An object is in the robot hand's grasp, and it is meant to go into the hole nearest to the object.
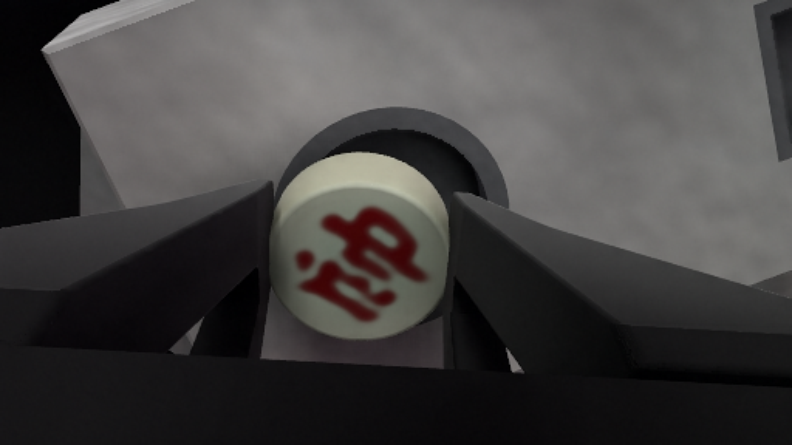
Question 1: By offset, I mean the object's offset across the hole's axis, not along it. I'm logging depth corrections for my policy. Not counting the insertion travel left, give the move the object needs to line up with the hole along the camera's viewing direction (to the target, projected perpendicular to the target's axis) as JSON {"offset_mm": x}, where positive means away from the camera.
{"offset_mm": 3.1}

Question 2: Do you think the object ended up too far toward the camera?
Yes
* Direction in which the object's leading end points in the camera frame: [0.00, -0.48, 0.88]

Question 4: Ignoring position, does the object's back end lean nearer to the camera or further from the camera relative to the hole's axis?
Further

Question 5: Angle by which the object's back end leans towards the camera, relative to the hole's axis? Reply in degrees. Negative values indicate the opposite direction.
-4.0
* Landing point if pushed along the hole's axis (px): (357, 215)
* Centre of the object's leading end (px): (361, 230)
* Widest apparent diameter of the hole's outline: 197 px
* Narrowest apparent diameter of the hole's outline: 180 px

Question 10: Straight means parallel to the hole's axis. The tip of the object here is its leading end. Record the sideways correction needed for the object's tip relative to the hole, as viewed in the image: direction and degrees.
Left, 9.0°

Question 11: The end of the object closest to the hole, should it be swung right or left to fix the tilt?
It should be swung left.
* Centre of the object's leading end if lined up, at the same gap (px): (397, 239)
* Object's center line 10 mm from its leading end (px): (359, 265)
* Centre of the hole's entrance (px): (392, 224)
